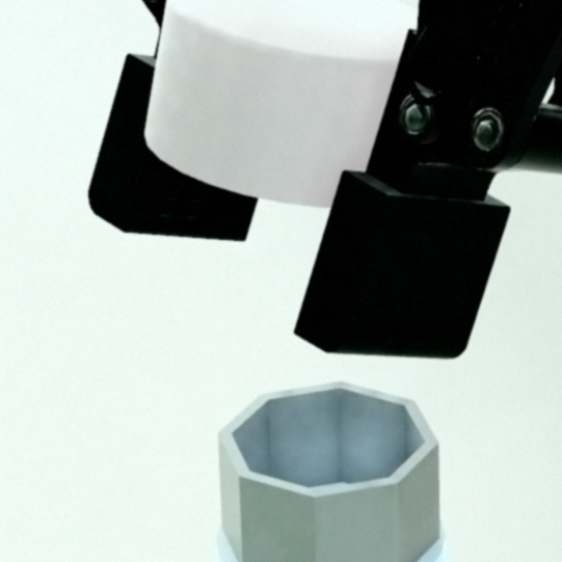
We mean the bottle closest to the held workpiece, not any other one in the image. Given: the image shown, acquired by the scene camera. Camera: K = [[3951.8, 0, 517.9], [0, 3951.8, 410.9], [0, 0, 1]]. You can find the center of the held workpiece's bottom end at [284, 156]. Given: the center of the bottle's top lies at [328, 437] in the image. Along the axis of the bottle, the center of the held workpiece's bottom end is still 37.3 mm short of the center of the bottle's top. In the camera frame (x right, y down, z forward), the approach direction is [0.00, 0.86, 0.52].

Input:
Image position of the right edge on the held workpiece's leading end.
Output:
[424, 179]
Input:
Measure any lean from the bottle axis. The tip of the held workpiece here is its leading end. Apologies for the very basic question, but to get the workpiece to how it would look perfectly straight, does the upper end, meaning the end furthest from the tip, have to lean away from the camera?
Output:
No
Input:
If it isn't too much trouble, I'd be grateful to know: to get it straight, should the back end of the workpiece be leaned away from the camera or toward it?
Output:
Toward
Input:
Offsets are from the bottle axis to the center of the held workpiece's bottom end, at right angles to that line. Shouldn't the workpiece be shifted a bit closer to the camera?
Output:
No
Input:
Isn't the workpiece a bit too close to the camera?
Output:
Yes
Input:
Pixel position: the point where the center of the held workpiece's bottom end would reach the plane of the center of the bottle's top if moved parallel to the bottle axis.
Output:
[294, 456]
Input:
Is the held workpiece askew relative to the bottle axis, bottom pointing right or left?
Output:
left
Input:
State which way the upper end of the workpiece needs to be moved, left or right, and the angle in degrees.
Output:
Left, 11 degrees
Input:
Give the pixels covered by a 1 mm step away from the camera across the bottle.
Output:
4.7
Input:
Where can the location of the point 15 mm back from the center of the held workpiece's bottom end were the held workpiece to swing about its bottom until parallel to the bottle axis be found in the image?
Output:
[280, 28]
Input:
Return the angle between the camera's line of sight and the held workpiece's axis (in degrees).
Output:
72 degrees
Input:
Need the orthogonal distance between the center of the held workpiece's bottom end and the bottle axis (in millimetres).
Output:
5.3 mm
